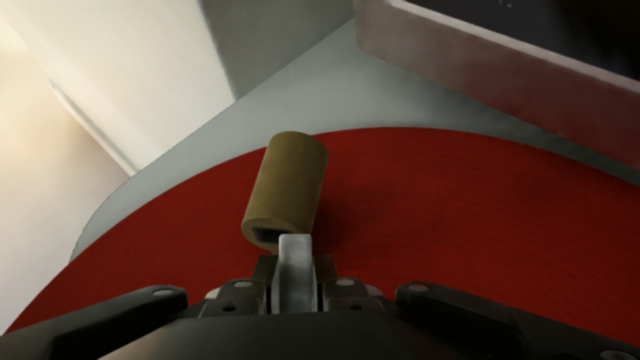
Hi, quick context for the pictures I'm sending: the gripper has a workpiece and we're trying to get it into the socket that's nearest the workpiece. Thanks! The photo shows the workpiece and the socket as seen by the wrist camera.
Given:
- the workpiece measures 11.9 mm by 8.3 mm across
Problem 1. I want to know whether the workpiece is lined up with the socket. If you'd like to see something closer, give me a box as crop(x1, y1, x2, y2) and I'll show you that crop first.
crop(250, 190, 390, 330)
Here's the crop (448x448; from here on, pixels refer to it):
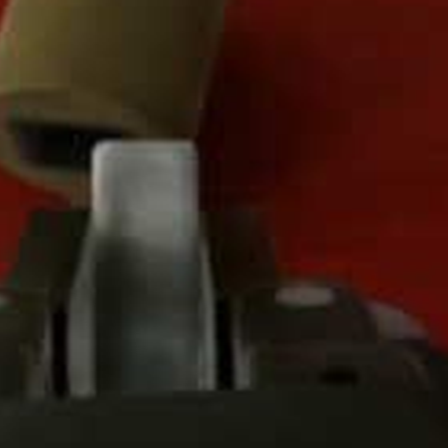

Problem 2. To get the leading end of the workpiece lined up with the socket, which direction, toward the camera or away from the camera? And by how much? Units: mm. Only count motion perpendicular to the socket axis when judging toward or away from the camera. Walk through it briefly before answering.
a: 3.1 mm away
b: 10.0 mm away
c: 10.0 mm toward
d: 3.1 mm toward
Leading end at (144, 150), socket at (78, 148)
Gap along the axis ≈ 3.3 mm
Pushed straight in, it lands at (151, 126)
Its miss has a component of 39.8 px toward the camera
Scale that way ≈ 4.0 px/mm
Offset = 39.8 / 4.0 = 10.0 mm
Answer: b

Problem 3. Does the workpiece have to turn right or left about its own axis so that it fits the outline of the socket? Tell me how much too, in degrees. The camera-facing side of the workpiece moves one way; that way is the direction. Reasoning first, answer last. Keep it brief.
Across its leading end, its midline runs from (93, 151) to (195, 150)
Matched to the socket, that would run from (94, 154) to (195, 146)
So it's rolled about 11° right
Answer: 11° left

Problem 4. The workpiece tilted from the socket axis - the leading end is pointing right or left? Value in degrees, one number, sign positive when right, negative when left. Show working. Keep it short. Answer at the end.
Leading end at (144, 150)
20 mm back along its center line: (145, 318)
If it were straight, that would be at (105, 307)
The difference has a component of 42.2 px right
At about 9.08 px/mm, that's 42.2 / 9.08 = 4.6 mm
Its back end leans asin(4.6 / 20) = 13° that way, so its leading end points left
Answer: -13
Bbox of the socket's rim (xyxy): [17, 122, 138, 174]
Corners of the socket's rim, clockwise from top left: (17, 122), (124, 132), (138, 174), (35, 163)
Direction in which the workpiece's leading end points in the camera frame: [-0.03, -0.87, 0.49]
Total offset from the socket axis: 12.6 mm
